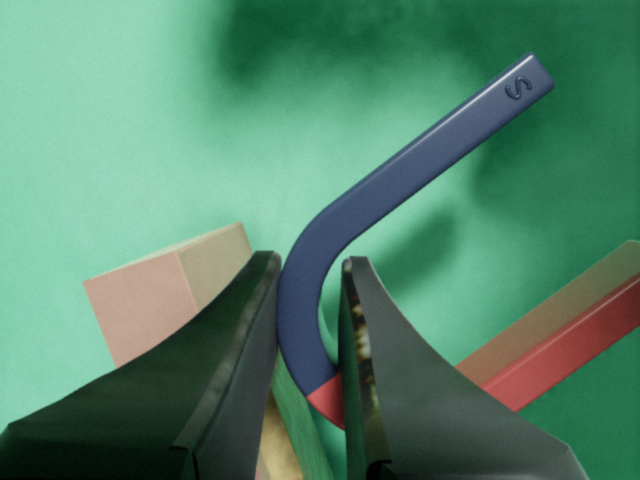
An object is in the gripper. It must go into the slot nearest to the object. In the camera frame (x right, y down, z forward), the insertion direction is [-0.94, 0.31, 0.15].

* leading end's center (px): (306, 381)
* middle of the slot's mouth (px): (262, 405)
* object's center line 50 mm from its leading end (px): (484, 250)
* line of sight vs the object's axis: 76 deg
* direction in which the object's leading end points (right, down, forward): [-0.79, 0.60, 0.07]
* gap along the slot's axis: 1.9 cm
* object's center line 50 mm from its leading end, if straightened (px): (523, 319)
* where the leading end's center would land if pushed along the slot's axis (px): (229, 403)

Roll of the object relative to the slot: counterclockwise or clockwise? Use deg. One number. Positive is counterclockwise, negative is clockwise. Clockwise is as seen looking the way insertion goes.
-2

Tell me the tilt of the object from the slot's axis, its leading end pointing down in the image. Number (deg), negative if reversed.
20

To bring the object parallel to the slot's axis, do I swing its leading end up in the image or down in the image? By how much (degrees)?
up, 20 deg

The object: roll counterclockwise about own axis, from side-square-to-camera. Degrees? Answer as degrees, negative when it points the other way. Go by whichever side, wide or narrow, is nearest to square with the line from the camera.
13

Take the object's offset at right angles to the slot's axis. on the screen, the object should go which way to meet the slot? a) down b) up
a

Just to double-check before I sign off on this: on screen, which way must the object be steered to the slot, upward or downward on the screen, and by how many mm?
Downward, 3 mm

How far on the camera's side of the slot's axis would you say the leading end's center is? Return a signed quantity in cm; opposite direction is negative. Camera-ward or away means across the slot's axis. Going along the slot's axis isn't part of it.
2.2
